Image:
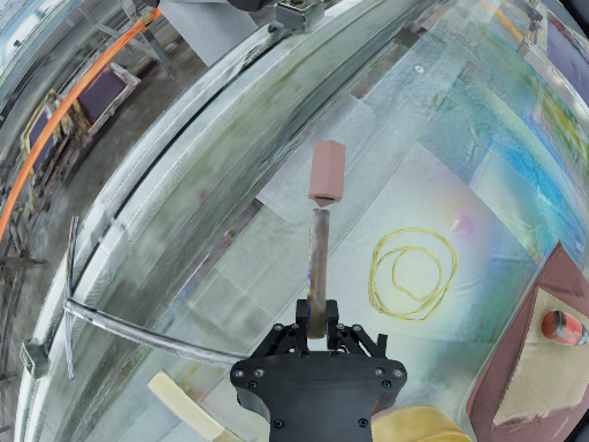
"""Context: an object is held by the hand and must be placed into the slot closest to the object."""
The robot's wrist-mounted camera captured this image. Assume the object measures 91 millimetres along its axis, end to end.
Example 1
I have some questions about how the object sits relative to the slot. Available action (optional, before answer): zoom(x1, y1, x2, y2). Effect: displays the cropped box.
zoom(270, 150, 390, 270)
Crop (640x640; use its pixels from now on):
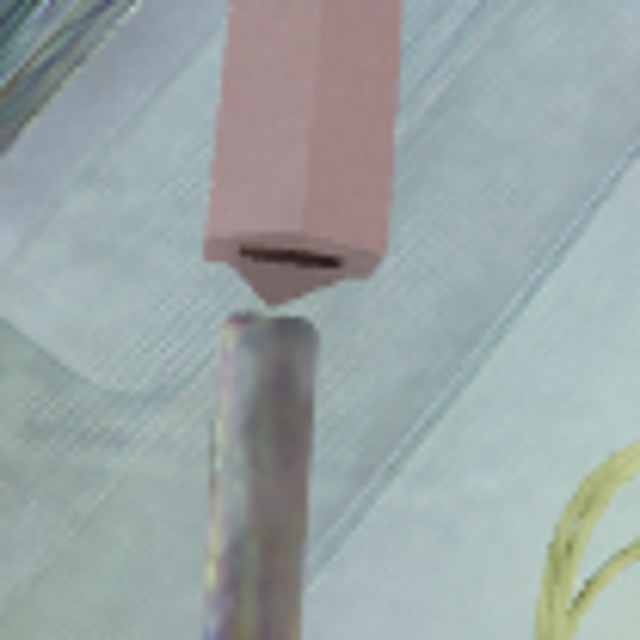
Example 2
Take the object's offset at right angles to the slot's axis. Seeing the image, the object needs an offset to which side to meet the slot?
The right
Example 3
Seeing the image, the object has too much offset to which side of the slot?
The left
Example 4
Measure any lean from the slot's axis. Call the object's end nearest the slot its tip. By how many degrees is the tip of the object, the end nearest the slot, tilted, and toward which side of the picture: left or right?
4.1° to the left
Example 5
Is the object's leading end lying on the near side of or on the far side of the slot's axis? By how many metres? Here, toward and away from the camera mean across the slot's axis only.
Hard to tell from this view: probably between 0.000 m and 0.014 m to the far side. I'd look again from closer, or from another side.
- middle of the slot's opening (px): [291, 257]
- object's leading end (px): [268, 316]
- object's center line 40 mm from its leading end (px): [258, 624]
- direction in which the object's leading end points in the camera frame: [0.04, -0.99, 0.13]
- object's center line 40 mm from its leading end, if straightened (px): [236, 622]
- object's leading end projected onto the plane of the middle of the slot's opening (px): [274, 260]
